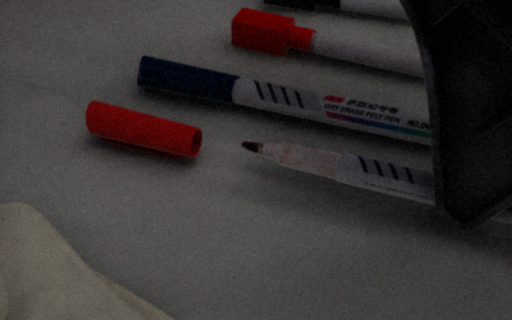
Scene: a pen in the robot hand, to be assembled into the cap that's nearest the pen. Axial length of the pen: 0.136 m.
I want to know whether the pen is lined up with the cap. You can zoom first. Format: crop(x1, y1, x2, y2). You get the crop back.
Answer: crop(180, 50, 340, 210)
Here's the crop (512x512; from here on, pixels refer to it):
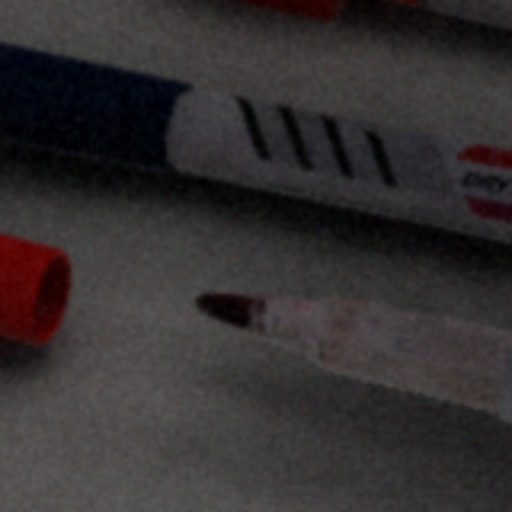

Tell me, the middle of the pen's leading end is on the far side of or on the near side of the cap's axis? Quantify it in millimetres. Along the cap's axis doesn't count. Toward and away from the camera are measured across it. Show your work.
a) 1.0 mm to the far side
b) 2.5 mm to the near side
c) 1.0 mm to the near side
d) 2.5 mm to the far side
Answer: Leading end at [196, 300], cap at [52, 297]
Gap along the axis ≈ 17.1 mm
Pushed straight in, it lands at [52, 265]
Its miss has a component of 7.9 px to the near side
Scale that way ≈ 3.19 px/mm
Offset = 7.9 / 3.19 = 2.5 mm
=> b

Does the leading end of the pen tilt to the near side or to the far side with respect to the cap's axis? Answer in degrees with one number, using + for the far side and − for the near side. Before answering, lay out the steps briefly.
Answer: If it were straight, the pen would be seen about 72° from end-on
It's seen about 70° from end-on
Its rear end leans 72 - 70 = 2° to the near side, so its leading end points to the far side
=> 2

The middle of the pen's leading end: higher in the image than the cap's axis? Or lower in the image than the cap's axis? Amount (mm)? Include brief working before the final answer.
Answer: Leading end at [196, 300], cap at [52, 297]
Gap along the axis ≈ 17.1 mm
Pushed straight in, it lands at [52, 265]
Its miss has a component of 31.7 px toward the top of the picture
Scale that way ≈ 9.1 px/mm
Offset = 31.7 / 9.1 = 3.5 mm
=> 3.5 mm higher

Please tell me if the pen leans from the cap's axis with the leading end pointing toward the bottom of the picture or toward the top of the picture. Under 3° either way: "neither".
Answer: neither
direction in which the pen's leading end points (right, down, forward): [-0.92, -0.22, 0.32]
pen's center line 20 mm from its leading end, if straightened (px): [369, 344]
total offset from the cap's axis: 4.3 mm
